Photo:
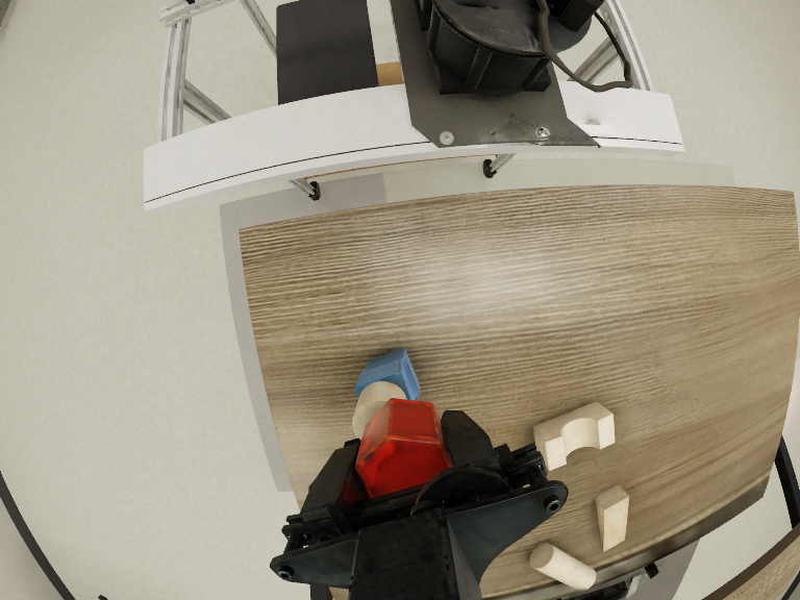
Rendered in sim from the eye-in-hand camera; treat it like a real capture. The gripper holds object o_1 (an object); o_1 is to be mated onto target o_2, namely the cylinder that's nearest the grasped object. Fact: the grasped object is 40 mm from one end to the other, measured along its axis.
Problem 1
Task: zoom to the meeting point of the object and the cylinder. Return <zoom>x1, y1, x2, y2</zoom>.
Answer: <zoom>310, 340, 500, 530</zoom>
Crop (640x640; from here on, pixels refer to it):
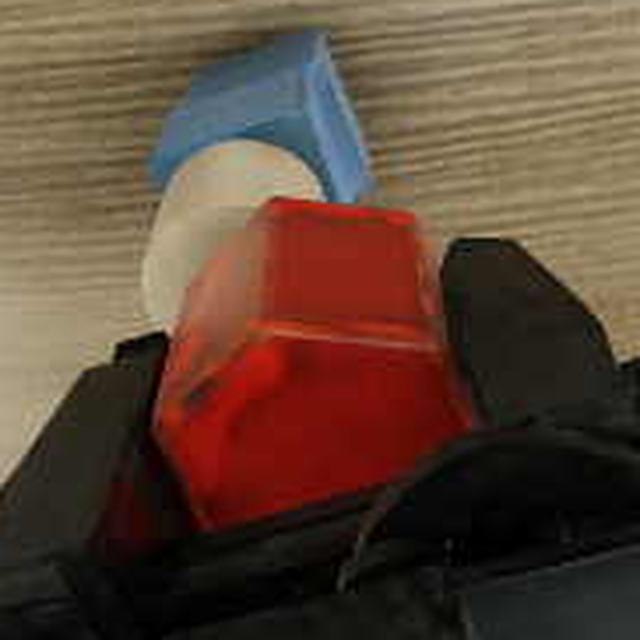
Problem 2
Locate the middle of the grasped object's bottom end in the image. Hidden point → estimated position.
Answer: (320, 307)
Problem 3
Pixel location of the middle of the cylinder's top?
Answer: (235, 290)
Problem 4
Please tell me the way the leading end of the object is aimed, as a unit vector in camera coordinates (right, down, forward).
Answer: [0.01, -0.11, 0.99]
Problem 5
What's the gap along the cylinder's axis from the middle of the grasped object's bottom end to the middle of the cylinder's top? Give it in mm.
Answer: 0.7 mm
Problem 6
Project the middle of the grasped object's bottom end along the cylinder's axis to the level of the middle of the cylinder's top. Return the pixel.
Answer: (320, 305)
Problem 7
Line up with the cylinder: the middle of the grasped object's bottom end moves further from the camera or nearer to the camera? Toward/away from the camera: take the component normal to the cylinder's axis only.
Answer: nearer
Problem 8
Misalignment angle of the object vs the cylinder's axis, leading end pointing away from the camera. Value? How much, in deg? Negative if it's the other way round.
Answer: -0.5
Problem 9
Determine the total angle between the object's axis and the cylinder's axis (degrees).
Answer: 0.5°
